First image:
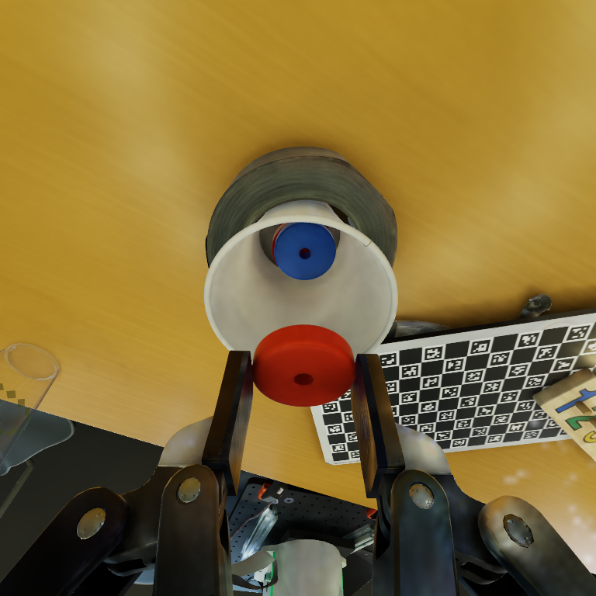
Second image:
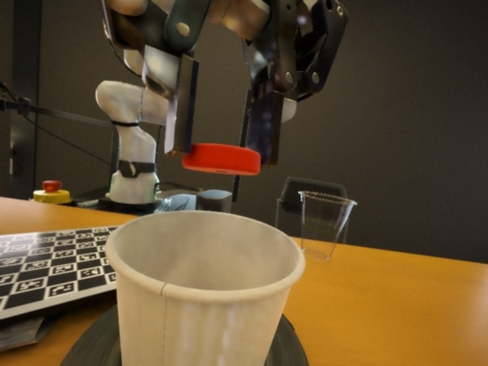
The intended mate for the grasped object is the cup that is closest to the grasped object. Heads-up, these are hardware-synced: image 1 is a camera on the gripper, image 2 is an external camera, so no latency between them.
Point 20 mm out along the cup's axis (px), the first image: (301, 335)
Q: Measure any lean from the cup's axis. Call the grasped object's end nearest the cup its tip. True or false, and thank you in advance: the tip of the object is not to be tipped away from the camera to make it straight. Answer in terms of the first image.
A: False
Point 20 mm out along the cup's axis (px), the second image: (219, 197)
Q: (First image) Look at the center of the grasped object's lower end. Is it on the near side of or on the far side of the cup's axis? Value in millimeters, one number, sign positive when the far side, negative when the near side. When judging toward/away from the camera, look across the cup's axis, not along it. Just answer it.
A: 0.5
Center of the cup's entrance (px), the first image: (301, 309)
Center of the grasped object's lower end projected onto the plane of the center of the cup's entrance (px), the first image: (302, 310)
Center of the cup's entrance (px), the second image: (213, 235)
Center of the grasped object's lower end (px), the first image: (303, 357)
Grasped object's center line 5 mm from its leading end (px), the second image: (222, 161)
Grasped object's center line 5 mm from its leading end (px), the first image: (303, 368)
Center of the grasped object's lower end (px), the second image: (221, 171)
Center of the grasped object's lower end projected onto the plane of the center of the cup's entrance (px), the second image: (212, 235)
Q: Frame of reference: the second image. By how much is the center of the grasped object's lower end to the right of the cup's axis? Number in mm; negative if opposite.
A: -0.6
